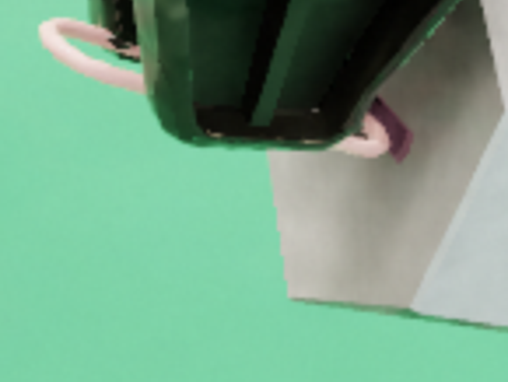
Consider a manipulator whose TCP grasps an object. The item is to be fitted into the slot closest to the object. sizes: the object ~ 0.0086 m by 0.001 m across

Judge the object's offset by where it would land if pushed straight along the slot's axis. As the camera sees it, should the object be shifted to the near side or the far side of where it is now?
the far side
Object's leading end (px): (383, 134)
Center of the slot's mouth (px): (375, 113)
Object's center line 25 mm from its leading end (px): (84, 46)
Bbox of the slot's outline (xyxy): [344, 73, 406, 154]
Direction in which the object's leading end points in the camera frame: [0.72, 0.33, 0.61]
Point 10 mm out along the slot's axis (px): (259, 88)
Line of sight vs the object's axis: 55 degrees

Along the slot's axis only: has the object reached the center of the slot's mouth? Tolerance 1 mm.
Yes
